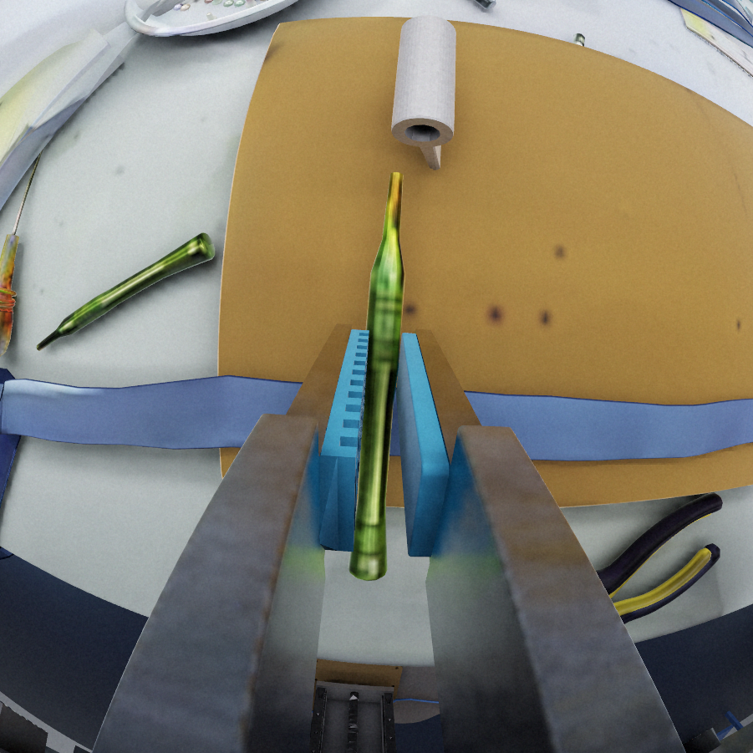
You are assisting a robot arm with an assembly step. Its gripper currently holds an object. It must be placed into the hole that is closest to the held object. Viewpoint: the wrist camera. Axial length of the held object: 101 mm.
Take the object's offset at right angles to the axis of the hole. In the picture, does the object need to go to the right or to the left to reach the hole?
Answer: It needs to go to the right.
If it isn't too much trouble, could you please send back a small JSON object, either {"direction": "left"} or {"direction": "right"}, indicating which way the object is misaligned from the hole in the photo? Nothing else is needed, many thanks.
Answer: {"direction": "left"}
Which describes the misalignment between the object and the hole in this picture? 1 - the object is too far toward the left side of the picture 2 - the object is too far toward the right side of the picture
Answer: 1
